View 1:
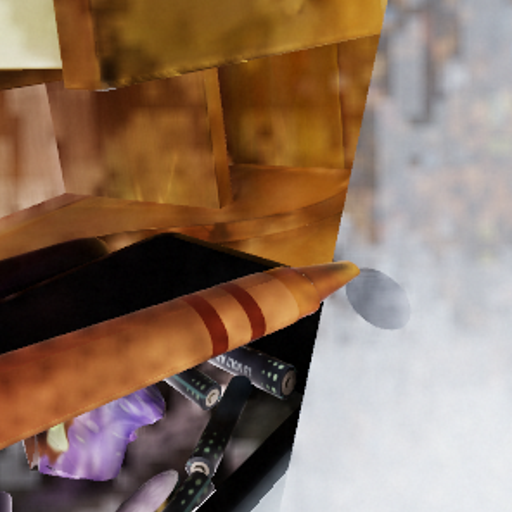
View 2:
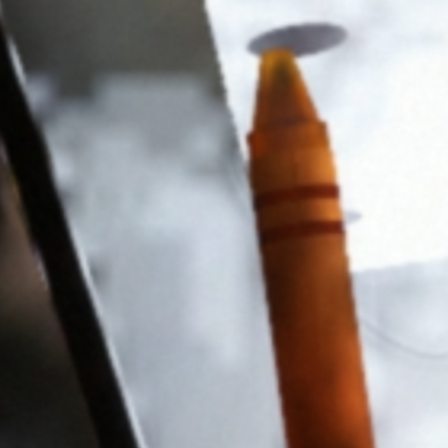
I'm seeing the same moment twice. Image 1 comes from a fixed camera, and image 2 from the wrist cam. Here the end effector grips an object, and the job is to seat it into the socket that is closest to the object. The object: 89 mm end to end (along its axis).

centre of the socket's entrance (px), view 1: (375, 297)
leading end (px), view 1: (352, 267)
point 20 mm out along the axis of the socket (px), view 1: (271, 311)
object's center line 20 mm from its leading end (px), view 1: (236, 310)
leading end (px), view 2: (275, 51)
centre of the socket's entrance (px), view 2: (297, 41)
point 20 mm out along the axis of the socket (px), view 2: (316, 169)
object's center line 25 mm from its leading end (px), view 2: (300, 232)
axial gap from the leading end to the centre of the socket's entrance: 3.4 mm
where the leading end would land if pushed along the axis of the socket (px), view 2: (272, 29)
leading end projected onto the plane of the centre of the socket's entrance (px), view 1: (366, 266)
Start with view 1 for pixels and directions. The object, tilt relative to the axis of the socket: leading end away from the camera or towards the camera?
towards
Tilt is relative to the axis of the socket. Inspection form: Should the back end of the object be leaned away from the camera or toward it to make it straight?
The back end should be leaned 5.8° toward the camera.
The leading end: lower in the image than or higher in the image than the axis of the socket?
higher
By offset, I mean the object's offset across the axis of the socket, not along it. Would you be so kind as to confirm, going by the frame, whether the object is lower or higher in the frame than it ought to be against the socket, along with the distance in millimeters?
Higher, 4.7 mm
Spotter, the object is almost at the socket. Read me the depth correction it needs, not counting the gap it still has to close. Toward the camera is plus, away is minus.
+1.4 mm
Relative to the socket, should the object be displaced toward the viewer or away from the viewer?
Toward the viewer
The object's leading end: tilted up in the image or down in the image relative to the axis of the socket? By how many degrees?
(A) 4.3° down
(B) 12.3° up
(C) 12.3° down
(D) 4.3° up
B
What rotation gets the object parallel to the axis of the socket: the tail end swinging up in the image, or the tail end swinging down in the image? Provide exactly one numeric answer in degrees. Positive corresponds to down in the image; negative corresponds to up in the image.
-12.3
